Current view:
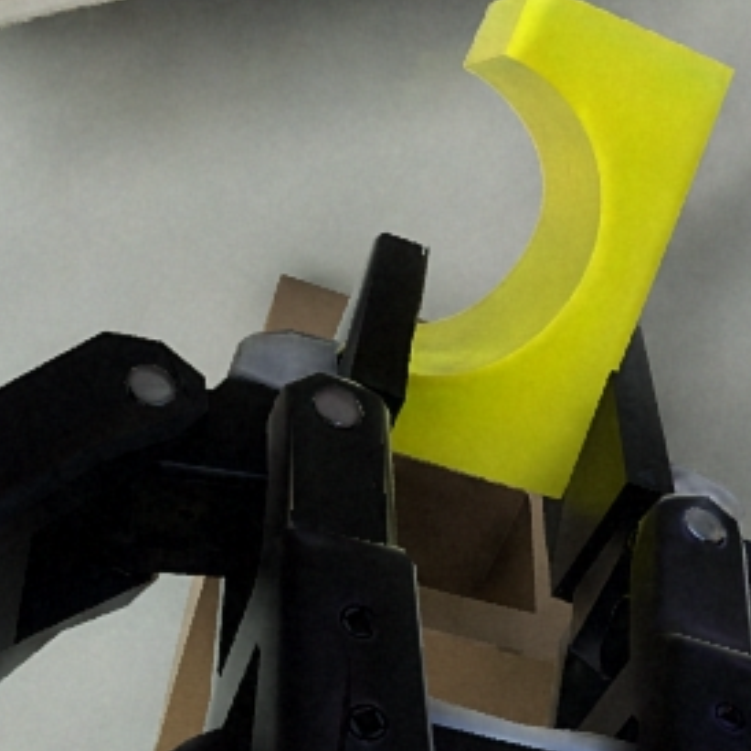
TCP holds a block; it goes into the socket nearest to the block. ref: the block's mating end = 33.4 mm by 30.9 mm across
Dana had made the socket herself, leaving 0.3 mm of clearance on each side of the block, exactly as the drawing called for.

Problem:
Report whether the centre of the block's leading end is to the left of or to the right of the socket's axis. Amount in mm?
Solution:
5.0 mm left

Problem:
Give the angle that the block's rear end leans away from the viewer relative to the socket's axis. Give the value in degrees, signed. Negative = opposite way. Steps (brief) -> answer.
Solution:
If it were straight, the block would be seen about 60° from end-on
It's seen about 78° from end-on
Its rear end leans 78 - 60 = 18° away from the viewer, so its leading end points toward the viewer
So: +18

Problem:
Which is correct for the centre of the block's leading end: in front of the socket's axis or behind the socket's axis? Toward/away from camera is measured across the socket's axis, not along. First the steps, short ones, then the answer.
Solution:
Leading end at (452, 441), socket at (449, 527)
Gap along the axis ≈ 22.3 mm
Pushed straight in, it lands at (401, 557)
Its miss has a component of 47.0 px toward the viewer
Scale that way ≈ 3.61 px/mm
Offset = 47.0 / 3.61 = 13.0 mm
So: In front

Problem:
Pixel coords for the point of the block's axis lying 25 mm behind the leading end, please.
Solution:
(516, 277)

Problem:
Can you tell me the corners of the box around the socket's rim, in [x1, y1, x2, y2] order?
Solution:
[356, 450, 535, 610]

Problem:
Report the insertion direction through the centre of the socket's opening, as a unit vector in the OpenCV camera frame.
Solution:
[-0.38, 0.85, 0.37]

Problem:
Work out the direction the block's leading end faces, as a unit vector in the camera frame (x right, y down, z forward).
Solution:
[-0.37, 0.93, 0.08]

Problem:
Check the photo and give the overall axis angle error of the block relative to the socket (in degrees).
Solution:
17

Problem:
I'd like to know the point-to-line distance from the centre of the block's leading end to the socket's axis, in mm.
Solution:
14.0
